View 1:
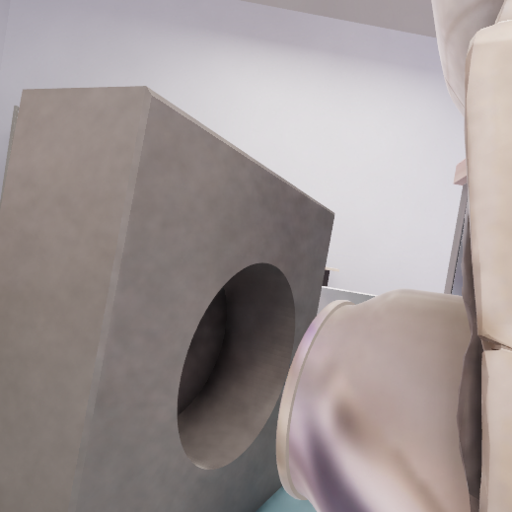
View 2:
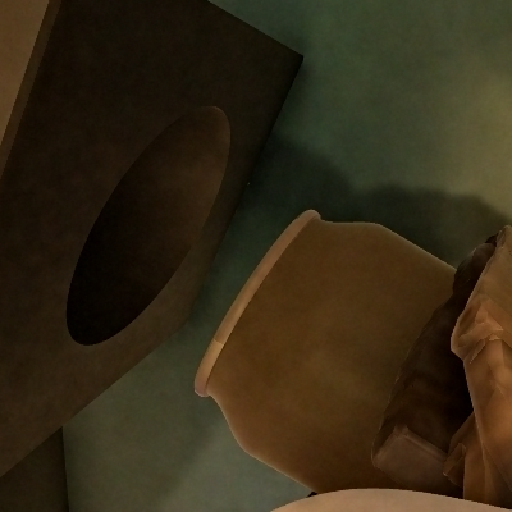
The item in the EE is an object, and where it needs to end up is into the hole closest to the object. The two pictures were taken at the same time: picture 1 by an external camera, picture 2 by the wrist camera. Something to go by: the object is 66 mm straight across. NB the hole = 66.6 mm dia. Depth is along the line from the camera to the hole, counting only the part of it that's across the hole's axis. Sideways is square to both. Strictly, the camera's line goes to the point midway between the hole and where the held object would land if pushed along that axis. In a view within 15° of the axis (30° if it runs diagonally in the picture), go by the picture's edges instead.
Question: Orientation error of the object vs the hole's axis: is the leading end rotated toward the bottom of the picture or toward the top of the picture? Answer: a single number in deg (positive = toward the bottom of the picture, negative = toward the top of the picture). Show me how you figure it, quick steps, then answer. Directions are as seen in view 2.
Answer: Leading end at [256, 297]
30 mm back along its center line: [355, 354]
If it were straight, that would be at [359, 347]
The difference has a component of 8.1 px toward the bottom of the picture
At about 3.88 px/mm, that's 8.1 / 3.88 = 2.1 mm
Its rear end leans asin(2.1 / 30) = 4° that way, so its leading end points toward the top of the picture
Answer: -4
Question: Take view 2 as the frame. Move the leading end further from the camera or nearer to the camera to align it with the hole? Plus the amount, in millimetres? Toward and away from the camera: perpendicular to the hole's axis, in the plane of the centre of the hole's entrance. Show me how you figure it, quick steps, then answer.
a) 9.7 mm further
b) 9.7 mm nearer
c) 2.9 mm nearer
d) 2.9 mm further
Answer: View 2: leading end at [256, 297], hole at [161, 225]
View 1: leading end at [325, 393], hole at [249, 362]
Let g be the gap along the axis, d the offset away from view 2's camera, and s the offset downward in view 2
s ≈ 5.7 mm
In view 2 it looks 28.9 mm out along the axis: 0.95 g + 0.32 d - 0.01 s = 28.9
In view 1 it looks 2.2 mm across the axis (down is positive): 0.99 d - 0.12 s = 2.2
Solving: g = 29.5 mm, d = 2.9 mm
Answer: c
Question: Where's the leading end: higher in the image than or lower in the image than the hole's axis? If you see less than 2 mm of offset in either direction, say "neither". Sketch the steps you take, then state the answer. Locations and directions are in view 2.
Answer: Leading end at [256, 297], hole at [161, 225]
Gap along the axis ≈ 29.5 mm
Pushed straight in, it lands at [153, 246]
Its miss has a component of 22.5 px toward the bottom of the picture
Scale that way ≈ 3.97 px/mm
Offset = 22.5 / 3.97 = 5.7 mm
Answer: Lower
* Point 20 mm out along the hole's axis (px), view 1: [304, 378]
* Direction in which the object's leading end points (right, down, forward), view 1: [-0.89, -0.12, 0.44]
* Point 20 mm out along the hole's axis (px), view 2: [232, 260]
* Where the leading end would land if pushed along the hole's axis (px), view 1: [238, 367]
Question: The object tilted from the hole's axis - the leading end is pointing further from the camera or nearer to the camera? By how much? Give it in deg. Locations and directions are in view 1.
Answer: Further, 4°
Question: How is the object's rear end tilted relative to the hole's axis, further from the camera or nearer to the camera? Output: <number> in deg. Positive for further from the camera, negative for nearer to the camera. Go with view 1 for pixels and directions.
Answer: -4
